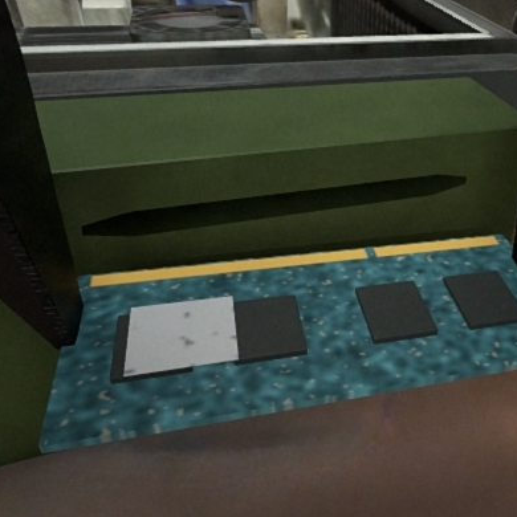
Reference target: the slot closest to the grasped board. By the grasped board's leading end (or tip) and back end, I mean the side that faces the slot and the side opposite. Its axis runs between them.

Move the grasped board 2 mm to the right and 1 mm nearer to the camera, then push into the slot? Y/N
No. Tilt the grasped board's back end 6° to the right, pivoting on its leading end. Then make that move, and push it straight in.
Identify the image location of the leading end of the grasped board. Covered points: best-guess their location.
(312, 255)
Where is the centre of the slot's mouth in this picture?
(297, 202)
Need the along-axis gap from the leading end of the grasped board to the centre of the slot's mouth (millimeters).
15 mm
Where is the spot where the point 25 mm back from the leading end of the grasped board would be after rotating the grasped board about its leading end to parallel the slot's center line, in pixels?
(365, 360)
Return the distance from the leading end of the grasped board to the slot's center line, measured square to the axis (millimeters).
2 mm
